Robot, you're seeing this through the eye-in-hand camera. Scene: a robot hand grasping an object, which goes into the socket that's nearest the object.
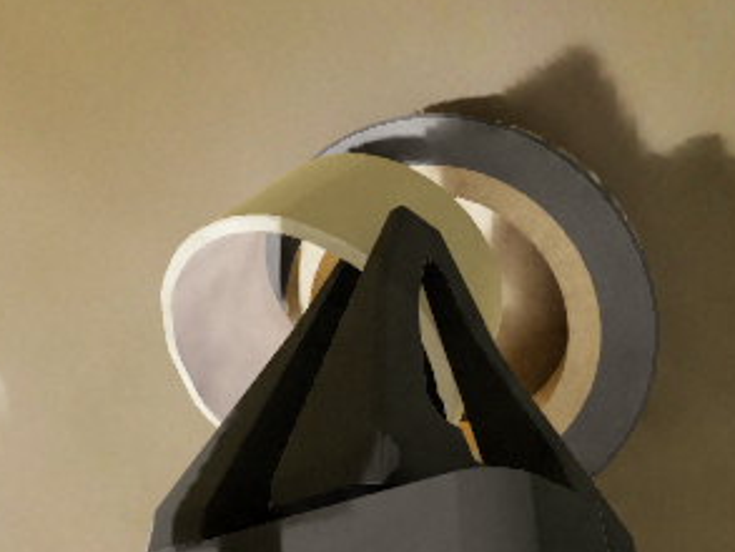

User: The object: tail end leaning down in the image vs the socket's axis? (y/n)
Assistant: yes
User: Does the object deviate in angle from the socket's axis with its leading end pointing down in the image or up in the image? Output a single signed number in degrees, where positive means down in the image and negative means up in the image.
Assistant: -17
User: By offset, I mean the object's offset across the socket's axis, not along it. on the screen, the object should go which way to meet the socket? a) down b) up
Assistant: a
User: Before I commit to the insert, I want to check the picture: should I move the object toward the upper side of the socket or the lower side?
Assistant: Move it toward the lower side in the picture.
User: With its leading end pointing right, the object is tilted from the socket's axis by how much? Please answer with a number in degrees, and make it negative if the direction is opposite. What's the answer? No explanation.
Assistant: 5
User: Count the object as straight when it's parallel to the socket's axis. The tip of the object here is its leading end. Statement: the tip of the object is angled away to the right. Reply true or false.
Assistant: true
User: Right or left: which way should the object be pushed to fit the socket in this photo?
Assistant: It should be pushed to the right.
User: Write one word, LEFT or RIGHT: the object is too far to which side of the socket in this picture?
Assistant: LEFT
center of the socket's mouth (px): (429, 327)
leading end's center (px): (369, 282)
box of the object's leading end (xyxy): [256, 153, 503, 392]
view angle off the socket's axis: 22°
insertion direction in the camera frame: [0.34, -0.16, 0.93]
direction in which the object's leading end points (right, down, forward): [0.41, -0.43, 0.80]
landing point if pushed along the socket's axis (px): (383, 273)
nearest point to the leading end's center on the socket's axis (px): (417, 339)
